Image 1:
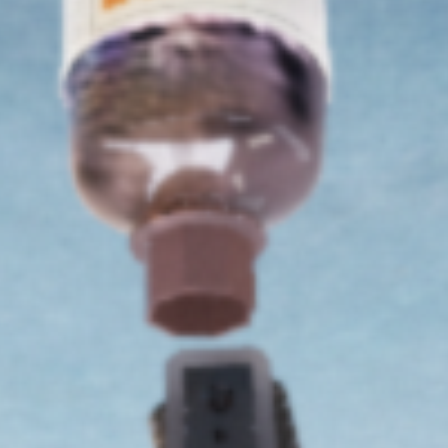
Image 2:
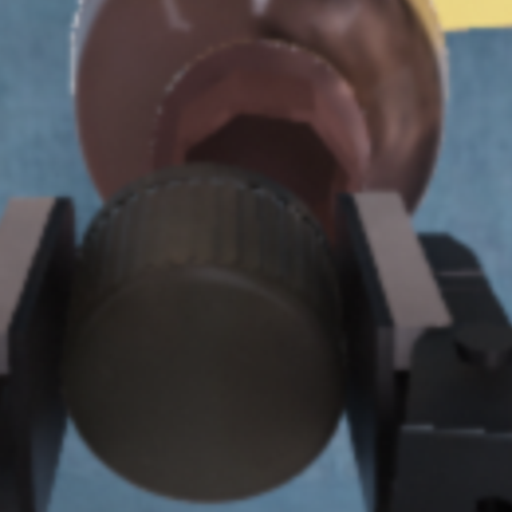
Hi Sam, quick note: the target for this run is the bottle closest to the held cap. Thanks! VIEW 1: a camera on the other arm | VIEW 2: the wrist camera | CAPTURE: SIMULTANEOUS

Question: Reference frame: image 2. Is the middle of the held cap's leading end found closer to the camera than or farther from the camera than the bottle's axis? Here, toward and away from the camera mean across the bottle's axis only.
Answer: Farther
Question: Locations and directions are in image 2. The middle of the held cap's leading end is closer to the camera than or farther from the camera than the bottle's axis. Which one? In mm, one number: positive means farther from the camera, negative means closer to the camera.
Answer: 3.3
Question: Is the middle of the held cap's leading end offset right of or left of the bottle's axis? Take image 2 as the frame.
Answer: Left
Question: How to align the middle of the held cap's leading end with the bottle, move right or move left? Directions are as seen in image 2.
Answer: Right
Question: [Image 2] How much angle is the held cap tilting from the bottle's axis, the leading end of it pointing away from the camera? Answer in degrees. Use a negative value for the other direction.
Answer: -11
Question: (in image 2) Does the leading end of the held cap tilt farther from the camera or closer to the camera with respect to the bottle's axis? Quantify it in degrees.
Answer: Closer, 11°
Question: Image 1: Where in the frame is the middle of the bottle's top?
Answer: [199, 314]
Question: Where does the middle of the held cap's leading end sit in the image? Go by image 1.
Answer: [217, 407]
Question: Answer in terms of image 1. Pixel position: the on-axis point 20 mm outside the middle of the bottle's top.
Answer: [201, 398]
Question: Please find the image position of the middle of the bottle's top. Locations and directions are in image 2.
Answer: [262, 195]
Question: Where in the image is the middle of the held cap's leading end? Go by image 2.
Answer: [206, 282]
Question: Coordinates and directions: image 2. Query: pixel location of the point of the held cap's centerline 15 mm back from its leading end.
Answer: [205, 365]
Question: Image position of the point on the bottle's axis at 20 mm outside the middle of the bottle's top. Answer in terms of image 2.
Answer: [266, 256]
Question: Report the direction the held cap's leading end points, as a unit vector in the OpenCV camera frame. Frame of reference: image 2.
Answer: [0.01, -0.42, 0.91]
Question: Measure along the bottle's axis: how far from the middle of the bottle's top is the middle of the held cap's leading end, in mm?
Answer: 19.2 mm
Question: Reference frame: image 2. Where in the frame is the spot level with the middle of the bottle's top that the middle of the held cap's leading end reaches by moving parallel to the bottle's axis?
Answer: [209, 221]
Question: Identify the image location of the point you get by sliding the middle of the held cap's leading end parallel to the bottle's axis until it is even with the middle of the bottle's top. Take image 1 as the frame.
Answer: [215, 328]
